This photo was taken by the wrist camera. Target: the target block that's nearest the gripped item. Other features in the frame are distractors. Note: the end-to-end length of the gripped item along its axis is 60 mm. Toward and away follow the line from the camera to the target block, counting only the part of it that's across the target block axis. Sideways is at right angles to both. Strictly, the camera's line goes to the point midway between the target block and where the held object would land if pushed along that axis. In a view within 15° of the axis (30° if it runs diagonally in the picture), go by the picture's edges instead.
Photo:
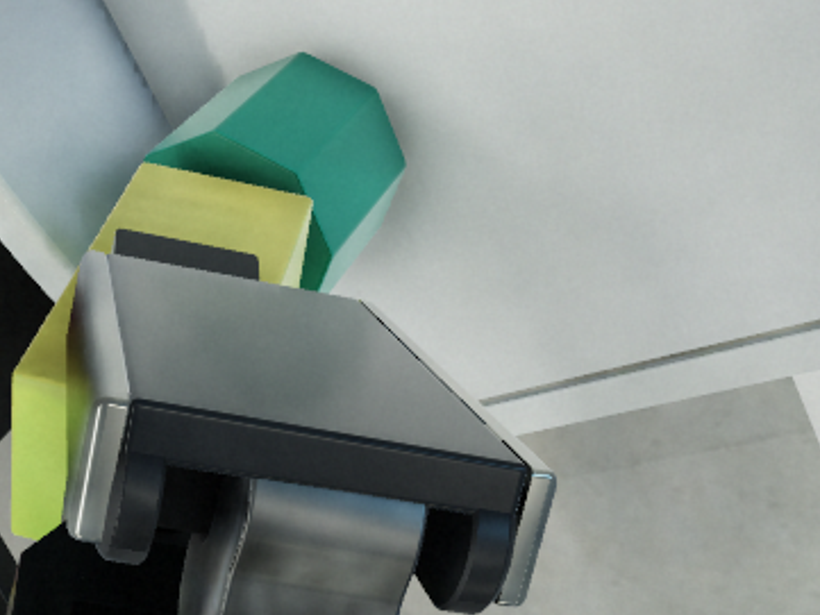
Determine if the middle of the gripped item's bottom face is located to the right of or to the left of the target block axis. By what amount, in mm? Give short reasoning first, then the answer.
Leading end at (218, 253), target block at (227, 242)
Gap along the axis ≈ 4.4 mm
Pushed straight on, it lands at (229, 242)
Its miss has a component of 1.6 px to the right
Scale that way ≈ 5.85 px/mm
Offset = 1.6 / 5.85 = 0.3 mm
=> 0.3 mm right
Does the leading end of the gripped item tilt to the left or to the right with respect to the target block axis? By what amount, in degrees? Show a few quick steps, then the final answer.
Leading end at (218, 253)
10 mm back along its center line: (203, 285)
If it were straight, that would be at (192, 281)
The difference has a component of 10.8 px to the right
At about 6.14 px/mm, that's 10.8 / 6.14 = 1.8 mm
Its rear end leans asin(1.8 / 10) = 10° that way, so its leading end points to the left
=> 10° left
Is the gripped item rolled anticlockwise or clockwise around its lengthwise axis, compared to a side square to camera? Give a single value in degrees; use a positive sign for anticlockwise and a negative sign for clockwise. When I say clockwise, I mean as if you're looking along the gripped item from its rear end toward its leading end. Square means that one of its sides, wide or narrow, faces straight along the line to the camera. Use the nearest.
15
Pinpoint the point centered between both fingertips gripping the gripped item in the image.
(158, 347)
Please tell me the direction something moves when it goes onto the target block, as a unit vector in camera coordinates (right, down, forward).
[0.42, -0.51, 0.75]
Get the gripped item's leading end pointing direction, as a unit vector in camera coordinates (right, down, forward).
[0.24, -0.57, 0.78]
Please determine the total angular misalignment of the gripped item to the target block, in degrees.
11
